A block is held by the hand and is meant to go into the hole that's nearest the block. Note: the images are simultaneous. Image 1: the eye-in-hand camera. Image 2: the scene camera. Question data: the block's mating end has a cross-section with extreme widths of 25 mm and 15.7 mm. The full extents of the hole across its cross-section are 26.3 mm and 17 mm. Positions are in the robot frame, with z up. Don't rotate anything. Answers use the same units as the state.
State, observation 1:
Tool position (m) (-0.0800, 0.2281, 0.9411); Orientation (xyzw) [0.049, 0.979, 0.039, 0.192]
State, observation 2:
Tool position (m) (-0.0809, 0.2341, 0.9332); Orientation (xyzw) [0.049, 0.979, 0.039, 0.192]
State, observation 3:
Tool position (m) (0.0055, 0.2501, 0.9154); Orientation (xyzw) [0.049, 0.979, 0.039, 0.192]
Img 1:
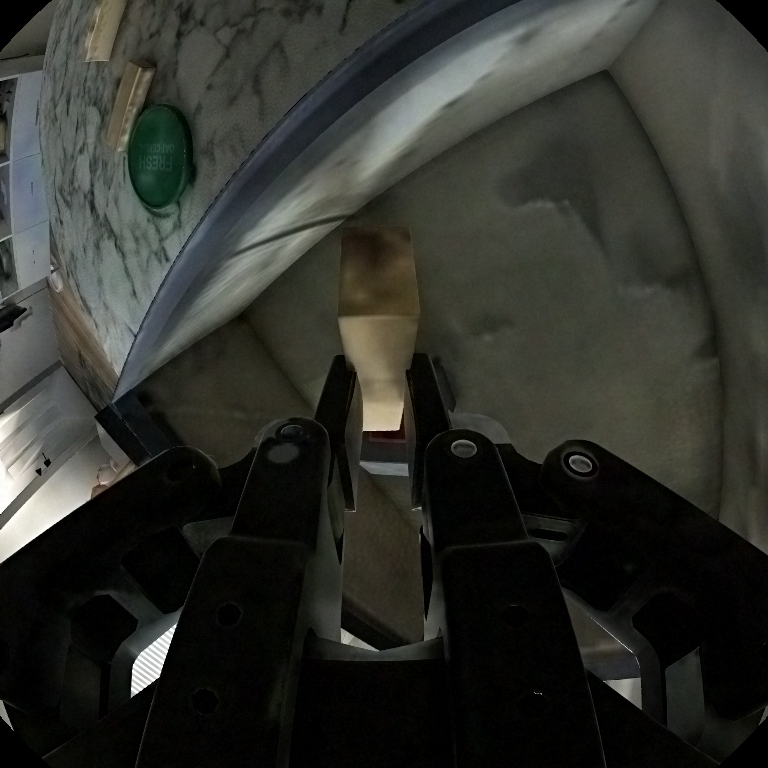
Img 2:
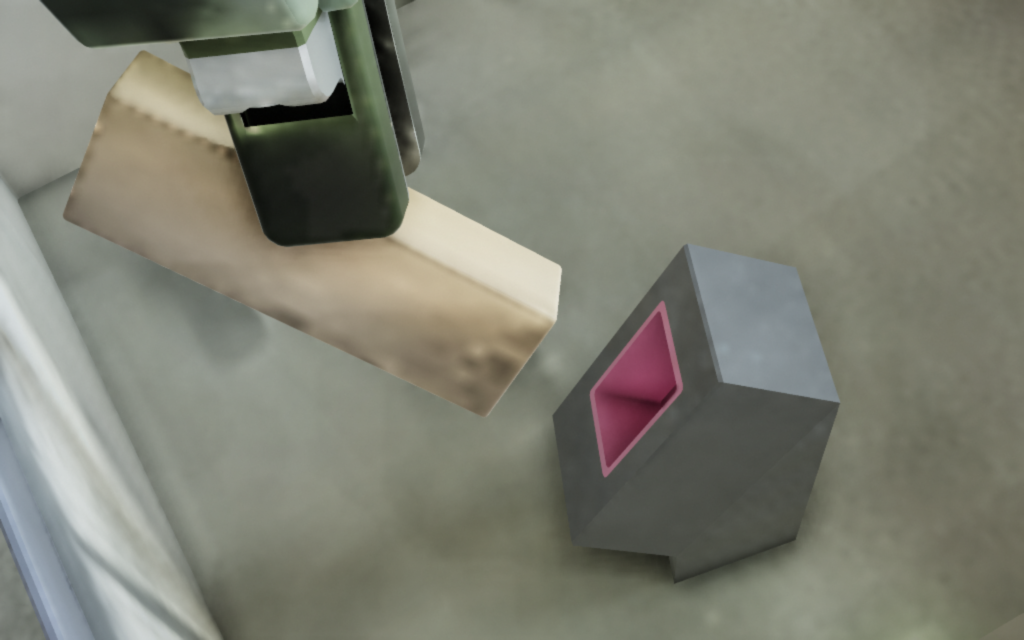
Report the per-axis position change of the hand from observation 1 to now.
(0.0855, 0.0220, -0.0257)
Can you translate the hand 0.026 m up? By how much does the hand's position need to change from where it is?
(0.0000, 0.0000, 0.0260)
